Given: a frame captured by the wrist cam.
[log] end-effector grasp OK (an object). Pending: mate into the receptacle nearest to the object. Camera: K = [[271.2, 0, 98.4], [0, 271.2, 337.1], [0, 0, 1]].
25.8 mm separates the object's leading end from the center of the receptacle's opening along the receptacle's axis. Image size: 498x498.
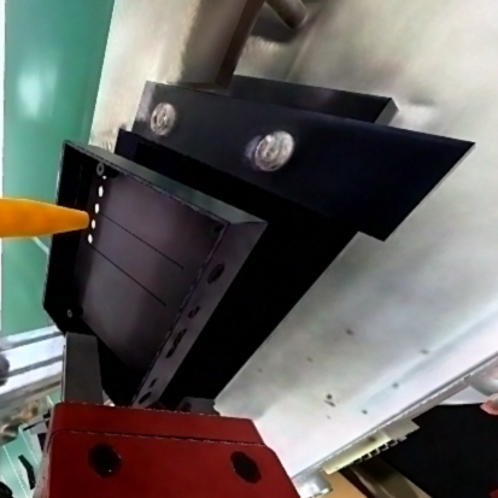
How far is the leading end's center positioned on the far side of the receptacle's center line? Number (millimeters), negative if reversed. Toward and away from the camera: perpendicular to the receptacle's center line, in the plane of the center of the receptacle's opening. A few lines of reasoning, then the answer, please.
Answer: Leading end at (128, 277), receptacle at (165, 270)
Gap along the axis ≈ 25.8 mm
Pushed straight in, it lands at (157, 273)
Its miss has a component of 8.3 px further from the camera
Scale that way ≈ 1.26 px/mm
Offset = 8.3 / 1.26 = 6.6 mm
=> +6.6
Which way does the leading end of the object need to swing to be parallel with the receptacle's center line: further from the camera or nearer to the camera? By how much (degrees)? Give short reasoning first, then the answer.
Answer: If it were straight, the object would be seen about 46° from end-on
It's seen about 46° from end-on
Its back end leans 46 - 46 = 0°
=> 0°
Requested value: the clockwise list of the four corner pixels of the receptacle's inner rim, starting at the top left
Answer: (138, 141), (320, 212), (190, 389), (95, 296)
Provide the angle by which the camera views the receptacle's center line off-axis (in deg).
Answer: 39
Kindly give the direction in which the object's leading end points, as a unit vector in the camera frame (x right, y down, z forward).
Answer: [0.78, -0.24, 0.58]
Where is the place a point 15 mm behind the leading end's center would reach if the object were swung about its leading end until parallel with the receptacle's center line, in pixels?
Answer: (109, 280)
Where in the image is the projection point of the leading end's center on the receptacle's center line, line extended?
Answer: (136, 274)
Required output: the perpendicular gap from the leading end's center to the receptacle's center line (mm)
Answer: 6.7
